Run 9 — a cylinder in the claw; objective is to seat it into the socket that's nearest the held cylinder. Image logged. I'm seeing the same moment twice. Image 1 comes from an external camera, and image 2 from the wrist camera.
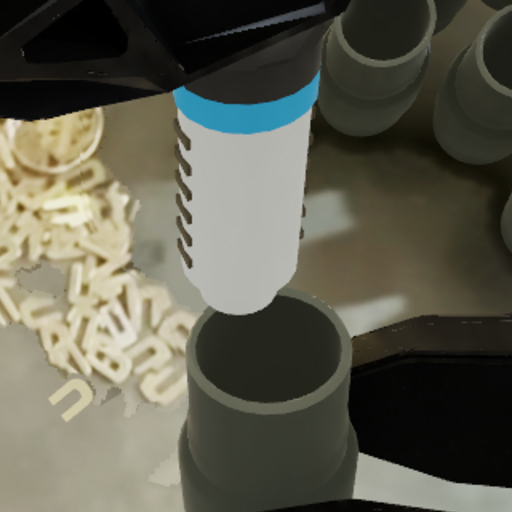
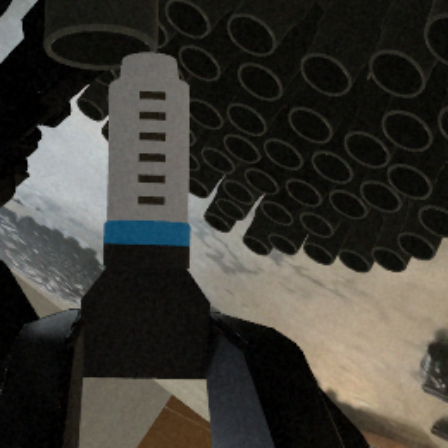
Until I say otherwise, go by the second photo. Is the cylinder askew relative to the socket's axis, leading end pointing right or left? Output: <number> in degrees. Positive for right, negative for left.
-1
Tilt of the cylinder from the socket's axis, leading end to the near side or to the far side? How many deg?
Near side, 4 degrees
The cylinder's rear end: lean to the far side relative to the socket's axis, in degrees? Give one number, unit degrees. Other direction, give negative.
4
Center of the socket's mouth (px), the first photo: (267, 343)
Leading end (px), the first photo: (238, 287)
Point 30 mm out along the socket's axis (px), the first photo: (264, 161)
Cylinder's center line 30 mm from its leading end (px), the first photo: (244, 93)
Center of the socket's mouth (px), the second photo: (100, 51)
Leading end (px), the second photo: (149, 61)
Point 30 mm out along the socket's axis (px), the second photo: (95, 209)
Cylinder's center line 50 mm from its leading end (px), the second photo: (144, 333)
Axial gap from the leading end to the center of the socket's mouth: 1.8 mm
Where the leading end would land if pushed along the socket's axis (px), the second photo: (149, 52)
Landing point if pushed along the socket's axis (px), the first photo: (238, 296)
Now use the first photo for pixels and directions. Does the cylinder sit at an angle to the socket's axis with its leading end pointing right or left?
Left
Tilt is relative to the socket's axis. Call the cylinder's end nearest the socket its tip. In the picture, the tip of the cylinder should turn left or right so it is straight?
right
